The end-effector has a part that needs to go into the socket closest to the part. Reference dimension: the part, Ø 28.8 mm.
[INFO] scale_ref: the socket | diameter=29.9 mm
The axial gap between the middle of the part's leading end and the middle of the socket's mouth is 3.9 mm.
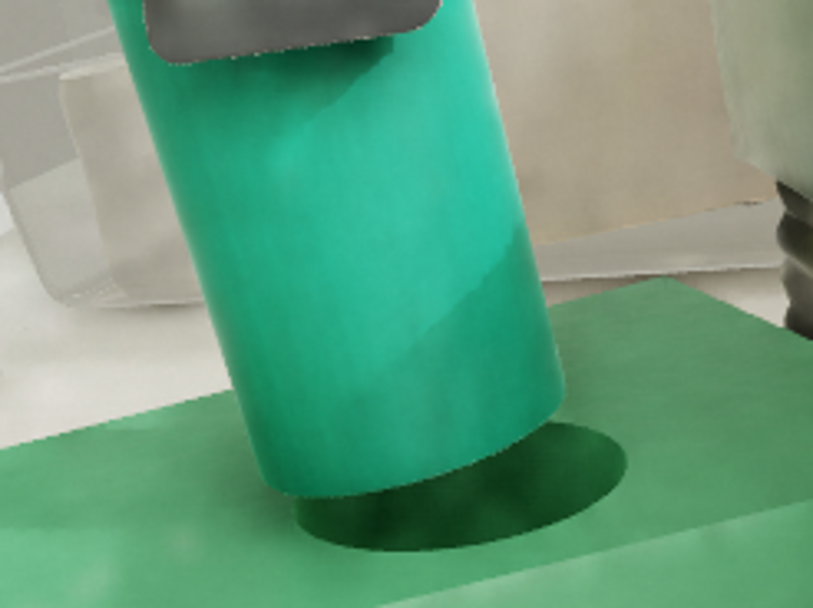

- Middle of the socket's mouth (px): (453, 480)
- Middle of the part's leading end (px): (409, 433)
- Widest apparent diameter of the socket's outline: 337 px
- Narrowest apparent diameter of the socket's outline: 123 px
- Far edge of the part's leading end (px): (405, 390)
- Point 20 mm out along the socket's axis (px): (423, 270)
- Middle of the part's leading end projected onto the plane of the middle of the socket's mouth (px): (415, 471)

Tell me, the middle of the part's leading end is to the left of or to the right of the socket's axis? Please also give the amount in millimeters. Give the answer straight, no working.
Left, 3.3 mm

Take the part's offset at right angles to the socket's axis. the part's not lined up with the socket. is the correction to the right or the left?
to the right

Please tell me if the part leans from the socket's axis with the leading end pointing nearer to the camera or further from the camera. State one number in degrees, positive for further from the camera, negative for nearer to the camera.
-2

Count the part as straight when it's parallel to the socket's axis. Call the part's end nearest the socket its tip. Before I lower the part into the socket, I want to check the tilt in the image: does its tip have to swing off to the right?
No

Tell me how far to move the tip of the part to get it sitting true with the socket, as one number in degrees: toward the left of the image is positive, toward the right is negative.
7°

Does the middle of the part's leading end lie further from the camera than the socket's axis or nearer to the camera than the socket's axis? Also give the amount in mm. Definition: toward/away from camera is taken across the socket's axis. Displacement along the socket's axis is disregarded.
Further, 3.9 mm

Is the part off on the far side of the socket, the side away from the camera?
Yes
